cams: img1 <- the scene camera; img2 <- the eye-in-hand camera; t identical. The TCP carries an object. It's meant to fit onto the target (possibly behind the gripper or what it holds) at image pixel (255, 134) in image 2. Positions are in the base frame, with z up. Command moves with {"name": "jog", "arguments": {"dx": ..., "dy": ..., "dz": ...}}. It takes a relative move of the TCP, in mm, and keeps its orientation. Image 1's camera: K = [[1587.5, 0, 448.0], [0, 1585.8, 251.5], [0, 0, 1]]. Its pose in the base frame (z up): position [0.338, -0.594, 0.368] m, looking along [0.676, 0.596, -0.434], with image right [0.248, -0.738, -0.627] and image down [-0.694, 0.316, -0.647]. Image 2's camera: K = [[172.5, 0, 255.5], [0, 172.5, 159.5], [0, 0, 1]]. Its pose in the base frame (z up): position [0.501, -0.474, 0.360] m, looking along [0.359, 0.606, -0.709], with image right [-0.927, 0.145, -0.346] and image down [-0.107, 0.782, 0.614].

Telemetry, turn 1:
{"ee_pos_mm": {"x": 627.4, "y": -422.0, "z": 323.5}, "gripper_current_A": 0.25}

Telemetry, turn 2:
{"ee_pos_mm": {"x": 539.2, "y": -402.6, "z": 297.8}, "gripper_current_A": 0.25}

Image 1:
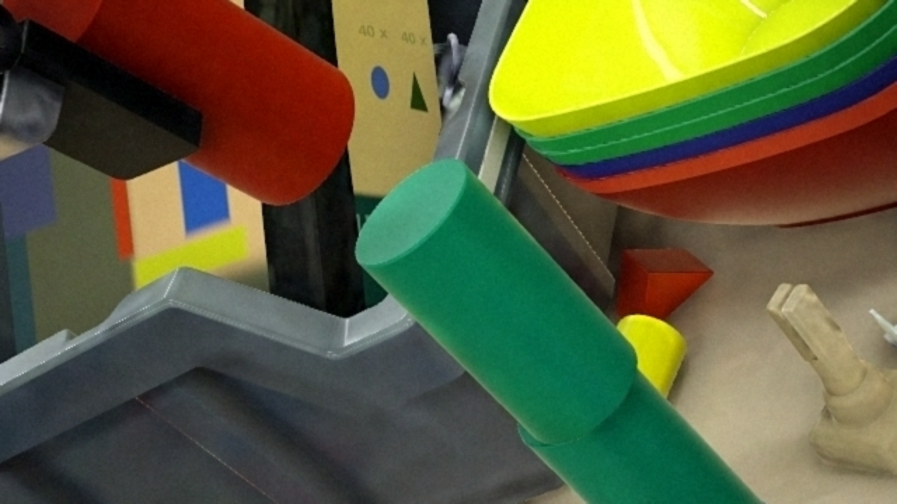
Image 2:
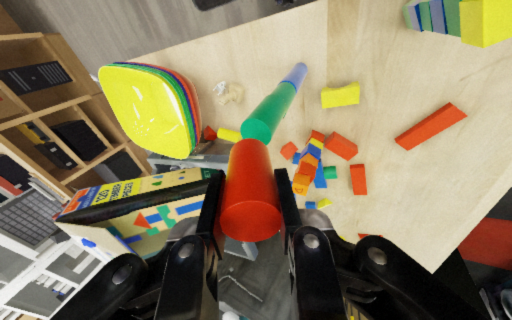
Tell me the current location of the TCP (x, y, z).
{"x": 539.2, "y": -402.6, "z": 297.8}

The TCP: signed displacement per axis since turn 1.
{"x": -88.2, "y": 19.4, "z": -25.7}

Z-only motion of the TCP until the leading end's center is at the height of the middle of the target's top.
{"name": "jog", "arguments": {"dx": 0.0, "dy": 0.0, "dz": -29.5}}
